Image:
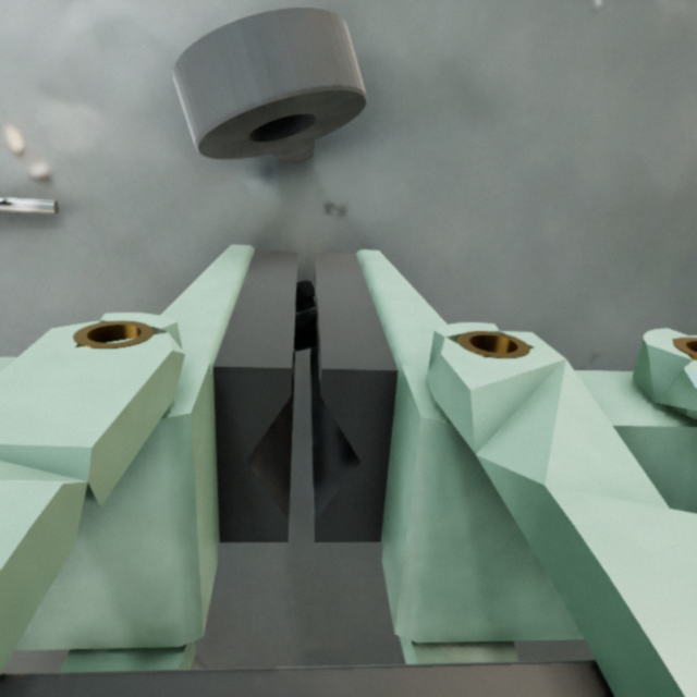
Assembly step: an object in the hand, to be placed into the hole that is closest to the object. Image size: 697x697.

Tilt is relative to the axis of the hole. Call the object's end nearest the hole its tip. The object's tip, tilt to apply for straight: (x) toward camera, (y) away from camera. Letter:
x
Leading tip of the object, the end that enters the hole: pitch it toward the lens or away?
Toward the lens
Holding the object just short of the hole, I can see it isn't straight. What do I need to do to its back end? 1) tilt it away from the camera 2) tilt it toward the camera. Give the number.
1
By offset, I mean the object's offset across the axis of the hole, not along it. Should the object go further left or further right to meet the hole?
right
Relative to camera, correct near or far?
Near
